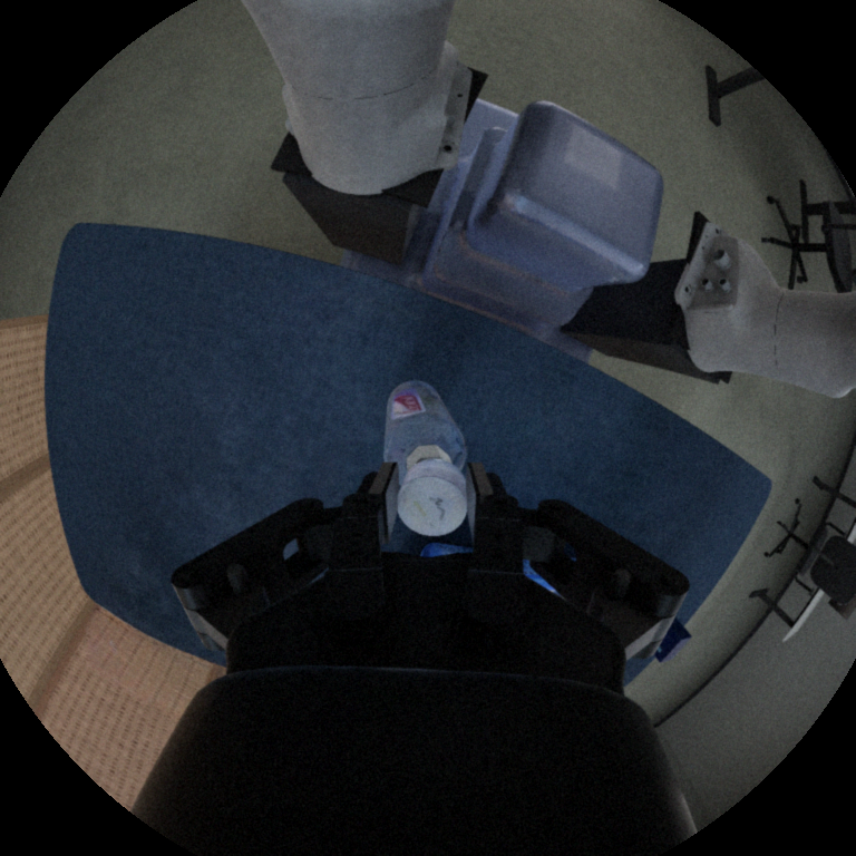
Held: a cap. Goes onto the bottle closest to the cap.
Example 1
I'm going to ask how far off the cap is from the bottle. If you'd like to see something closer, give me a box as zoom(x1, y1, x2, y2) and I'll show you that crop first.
zoom(350, 400, 470, 520)
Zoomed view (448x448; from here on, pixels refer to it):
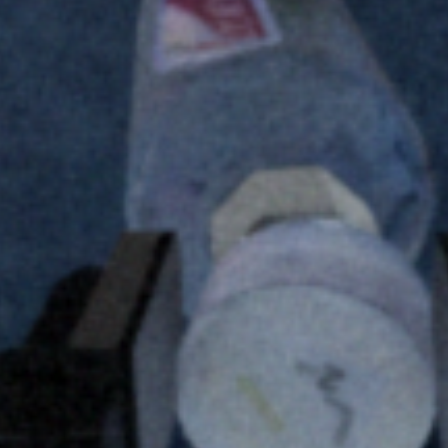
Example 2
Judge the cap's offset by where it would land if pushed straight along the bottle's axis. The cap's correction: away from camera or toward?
Away from the camera.
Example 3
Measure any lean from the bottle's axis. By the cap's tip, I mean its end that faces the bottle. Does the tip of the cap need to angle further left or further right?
Further left
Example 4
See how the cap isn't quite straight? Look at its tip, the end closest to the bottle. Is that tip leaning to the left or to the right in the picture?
Right
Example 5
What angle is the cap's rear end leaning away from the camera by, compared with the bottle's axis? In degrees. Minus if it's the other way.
-4
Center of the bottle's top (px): x=301, y=291
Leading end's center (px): x=317, y=324
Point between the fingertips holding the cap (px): x=305, y=323
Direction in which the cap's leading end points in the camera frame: [0.11, -0.29, 0.95]
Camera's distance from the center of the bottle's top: 18.7 cm
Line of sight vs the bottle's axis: 27 degrees
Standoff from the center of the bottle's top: 13.9 mm
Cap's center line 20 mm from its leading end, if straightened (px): x=337, y=398
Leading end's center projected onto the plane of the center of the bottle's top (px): x=306, y=281
